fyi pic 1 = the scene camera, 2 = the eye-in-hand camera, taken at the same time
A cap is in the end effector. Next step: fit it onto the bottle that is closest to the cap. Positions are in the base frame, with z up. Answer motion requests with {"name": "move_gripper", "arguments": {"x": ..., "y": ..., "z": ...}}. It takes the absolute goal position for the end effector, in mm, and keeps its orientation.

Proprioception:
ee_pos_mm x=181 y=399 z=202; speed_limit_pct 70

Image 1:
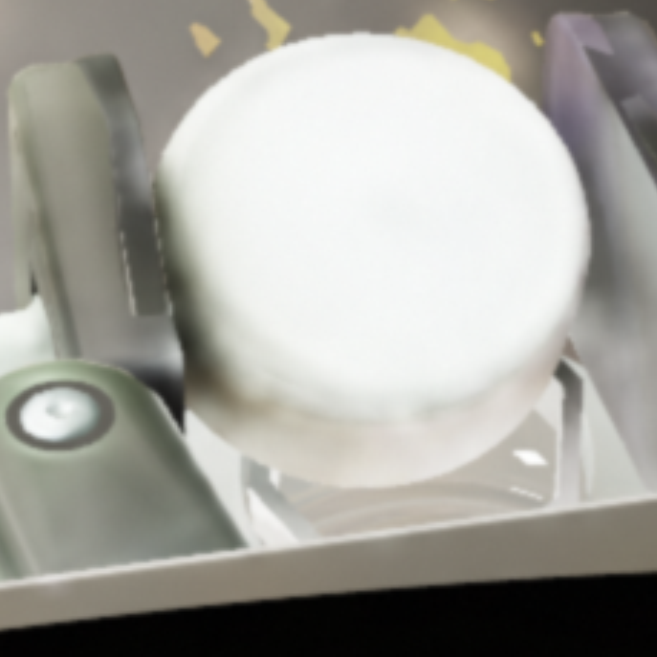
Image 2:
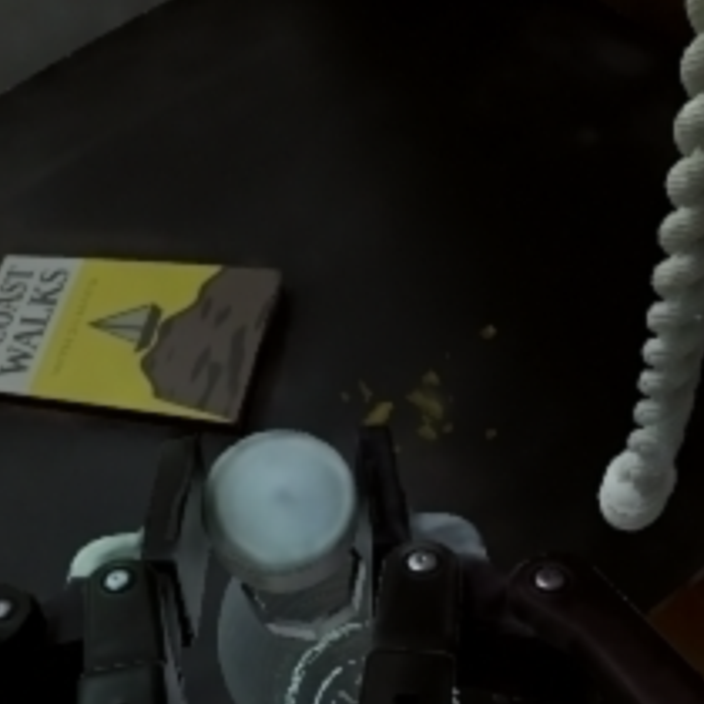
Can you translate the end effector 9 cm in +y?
{"name": "move_gripper", "arguments": {"x": 181, "y": 489, "z": 202}}
